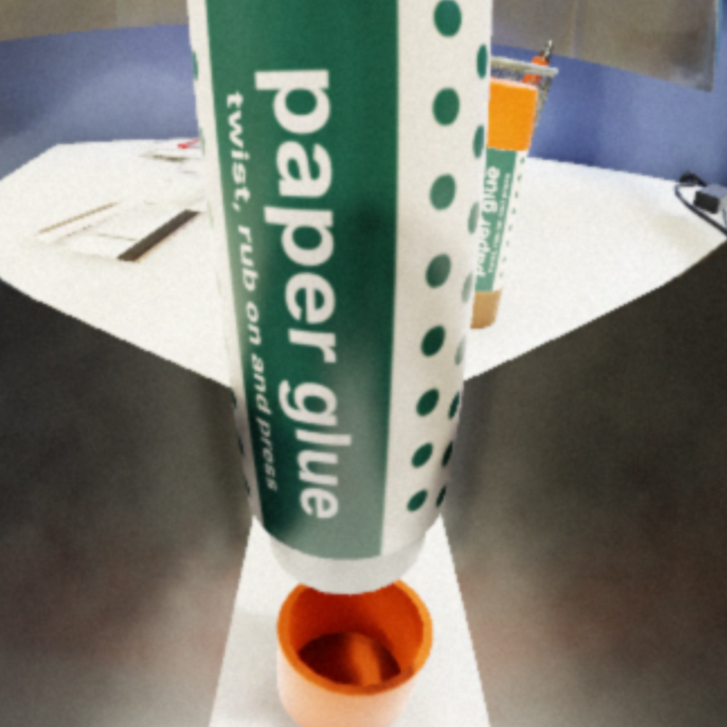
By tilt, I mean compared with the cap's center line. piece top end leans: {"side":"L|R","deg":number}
{"side":"L","deg":5}
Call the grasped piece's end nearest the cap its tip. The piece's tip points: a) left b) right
b
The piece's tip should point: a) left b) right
a
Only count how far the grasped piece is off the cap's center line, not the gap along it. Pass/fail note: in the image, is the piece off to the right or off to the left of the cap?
Off to the left
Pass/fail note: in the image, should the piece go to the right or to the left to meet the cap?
To the right
